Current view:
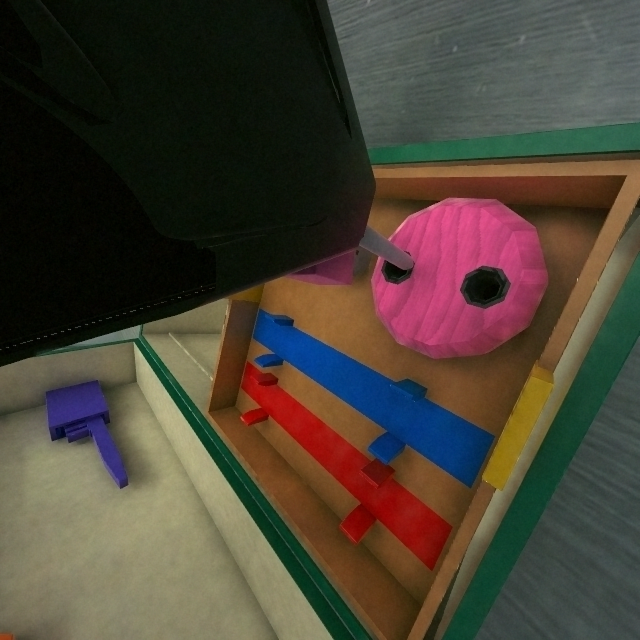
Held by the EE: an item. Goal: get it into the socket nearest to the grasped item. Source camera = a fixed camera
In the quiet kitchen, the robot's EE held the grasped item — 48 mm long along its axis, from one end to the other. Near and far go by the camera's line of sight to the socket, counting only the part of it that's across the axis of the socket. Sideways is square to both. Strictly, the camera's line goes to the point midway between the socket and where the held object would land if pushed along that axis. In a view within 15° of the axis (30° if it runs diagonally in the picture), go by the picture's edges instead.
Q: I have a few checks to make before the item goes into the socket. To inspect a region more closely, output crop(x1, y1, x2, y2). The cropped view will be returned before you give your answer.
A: crop(310, 190, 460, 340)
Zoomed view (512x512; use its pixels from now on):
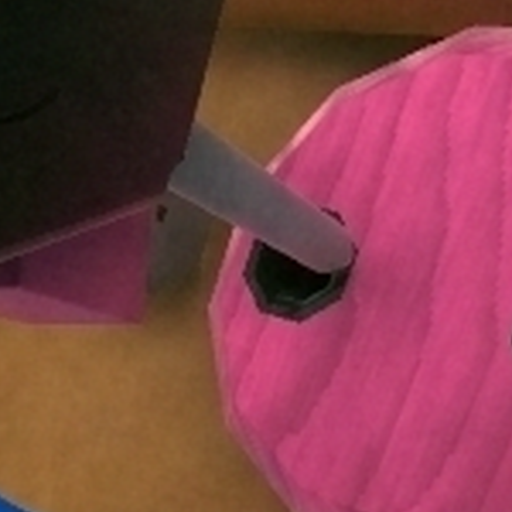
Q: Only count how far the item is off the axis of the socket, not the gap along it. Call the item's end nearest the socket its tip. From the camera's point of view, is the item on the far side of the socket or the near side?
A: The near side
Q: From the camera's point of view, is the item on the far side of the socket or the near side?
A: The near side
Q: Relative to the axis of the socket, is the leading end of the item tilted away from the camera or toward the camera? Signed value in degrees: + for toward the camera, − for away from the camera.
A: -4.1
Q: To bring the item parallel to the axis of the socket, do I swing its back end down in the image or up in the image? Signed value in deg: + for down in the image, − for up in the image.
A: 2.3
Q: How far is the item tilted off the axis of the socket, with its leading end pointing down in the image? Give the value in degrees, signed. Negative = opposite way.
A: 2.3
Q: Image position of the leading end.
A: (343,257)
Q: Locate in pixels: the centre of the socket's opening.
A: (297,263)
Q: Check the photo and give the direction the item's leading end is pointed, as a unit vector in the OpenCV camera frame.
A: [0.59, 0.03, 0.80]
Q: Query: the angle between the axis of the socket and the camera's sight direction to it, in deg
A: 27.7°
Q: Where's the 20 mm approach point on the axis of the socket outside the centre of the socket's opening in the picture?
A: (177,211)
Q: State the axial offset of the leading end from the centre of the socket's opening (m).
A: 0.0017 m
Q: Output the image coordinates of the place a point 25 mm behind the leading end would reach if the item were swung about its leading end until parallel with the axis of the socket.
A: (185,181)
